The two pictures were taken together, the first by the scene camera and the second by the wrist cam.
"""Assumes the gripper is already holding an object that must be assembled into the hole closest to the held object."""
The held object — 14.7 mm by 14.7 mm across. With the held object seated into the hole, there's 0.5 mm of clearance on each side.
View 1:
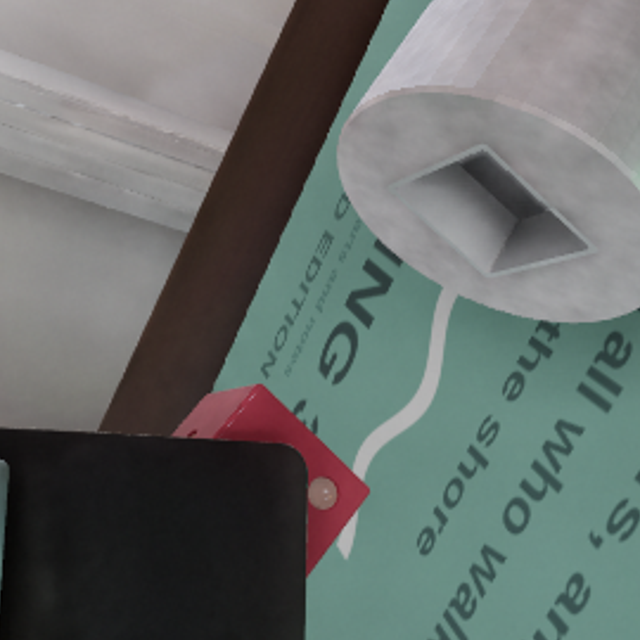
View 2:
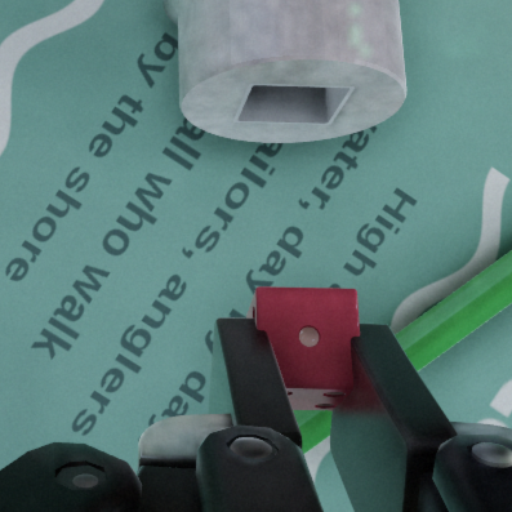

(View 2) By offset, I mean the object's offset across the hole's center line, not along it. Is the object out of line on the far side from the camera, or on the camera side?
On the camera side, 5.4 mm.

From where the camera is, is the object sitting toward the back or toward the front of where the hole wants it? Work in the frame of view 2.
front

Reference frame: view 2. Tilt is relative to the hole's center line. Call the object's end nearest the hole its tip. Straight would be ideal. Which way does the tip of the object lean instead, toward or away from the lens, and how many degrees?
Away from the lens, 6°

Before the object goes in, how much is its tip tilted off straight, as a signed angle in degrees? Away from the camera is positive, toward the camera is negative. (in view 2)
+6°

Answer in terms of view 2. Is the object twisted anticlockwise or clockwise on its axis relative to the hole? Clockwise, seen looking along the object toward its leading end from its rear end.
anticlockwise

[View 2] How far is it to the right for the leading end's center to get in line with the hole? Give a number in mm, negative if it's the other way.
0.4

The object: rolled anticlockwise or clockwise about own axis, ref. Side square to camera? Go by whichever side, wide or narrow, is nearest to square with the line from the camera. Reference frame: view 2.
clockwise
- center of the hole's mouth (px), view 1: (485, 216)
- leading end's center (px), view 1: (284, 437)
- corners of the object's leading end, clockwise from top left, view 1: (207, 391), (261, 380), (374, 490), (304, 485)
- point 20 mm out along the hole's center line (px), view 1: (399, 358)
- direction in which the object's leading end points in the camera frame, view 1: [0.65, -0.70, 0.30]
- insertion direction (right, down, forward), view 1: [0.58, -0.76, 0.31]
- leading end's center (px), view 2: (299, 301)
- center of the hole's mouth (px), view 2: (291, 105)
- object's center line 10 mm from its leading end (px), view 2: (302, 367)
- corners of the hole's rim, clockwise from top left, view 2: (252, 85), (350, 88), (327, 123), (237, 121)
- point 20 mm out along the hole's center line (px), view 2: (297, 221)
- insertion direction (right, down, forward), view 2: [0.00, -0.94, 0.34]
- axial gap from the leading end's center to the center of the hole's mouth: 34.1 mm
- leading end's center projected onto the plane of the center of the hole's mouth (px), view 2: (288, 93)
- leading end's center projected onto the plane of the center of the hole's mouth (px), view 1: (443, 190)
